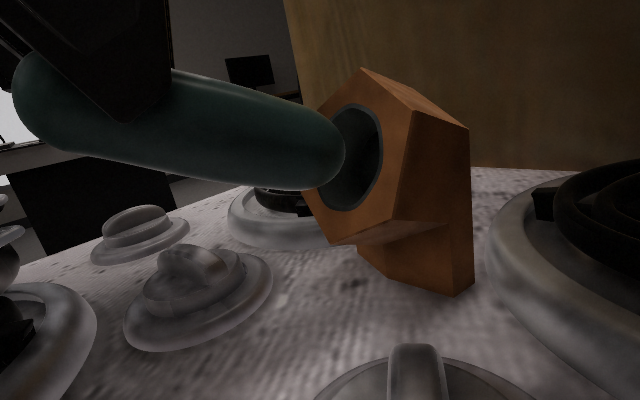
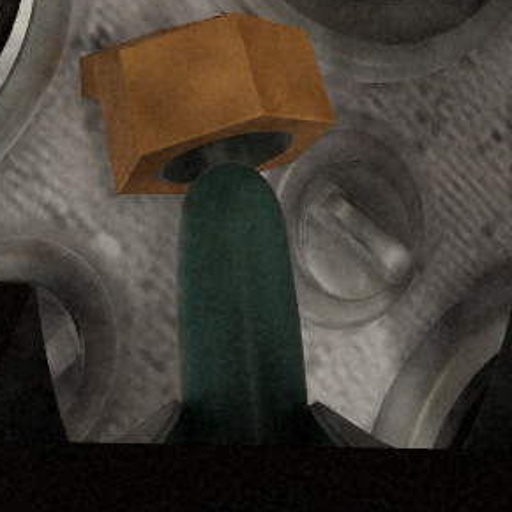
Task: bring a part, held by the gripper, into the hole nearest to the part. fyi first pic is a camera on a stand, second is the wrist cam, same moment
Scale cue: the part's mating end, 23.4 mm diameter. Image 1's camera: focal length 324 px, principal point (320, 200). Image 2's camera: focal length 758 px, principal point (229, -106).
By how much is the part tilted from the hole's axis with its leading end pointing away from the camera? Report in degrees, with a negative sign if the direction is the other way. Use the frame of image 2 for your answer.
6

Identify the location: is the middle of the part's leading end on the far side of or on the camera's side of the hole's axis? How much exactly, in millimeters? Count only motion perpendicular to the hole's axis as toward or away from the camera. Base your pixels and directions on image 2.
Far side, 0.2 mm

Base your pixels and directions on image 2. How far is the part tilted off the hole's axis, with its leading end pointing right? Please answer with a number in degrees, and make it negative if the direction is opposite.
10

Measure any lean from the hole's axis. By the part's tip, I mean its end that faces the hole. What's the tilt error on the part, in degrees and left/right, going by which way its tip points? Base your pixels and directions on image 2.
10° right

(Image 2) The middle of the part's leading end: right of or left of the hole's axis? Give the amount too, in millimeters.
Left, 0.1 mm

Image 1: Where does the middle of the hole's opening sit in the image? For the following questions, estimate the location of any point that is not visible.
(343, 158)

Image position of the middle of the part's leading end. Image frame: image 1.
(341, 158)

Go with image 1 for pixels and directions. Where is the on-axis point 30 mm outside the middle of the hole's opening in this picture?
(244, 138)

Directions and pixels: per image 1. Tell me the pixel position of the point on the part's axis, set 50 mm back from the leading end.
(145, 114)

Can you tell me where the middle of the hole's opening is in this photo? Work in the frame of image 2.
(225, 159)

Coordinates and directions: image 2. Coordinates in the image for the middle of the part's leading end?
(226, 163)

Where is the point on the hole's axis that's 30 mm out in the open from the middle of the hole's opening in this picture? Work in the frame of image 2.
(263, 308)

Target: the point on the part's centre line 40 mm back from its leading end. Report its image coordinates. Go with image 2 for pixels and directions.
(243, 376)

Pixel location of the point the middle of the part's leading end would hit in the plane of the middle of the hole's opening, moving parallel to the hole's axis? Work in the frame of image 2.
(225, 159)

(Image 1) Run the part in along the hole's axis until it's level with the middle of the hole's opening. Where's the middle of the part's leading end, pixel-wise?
(343, 158)
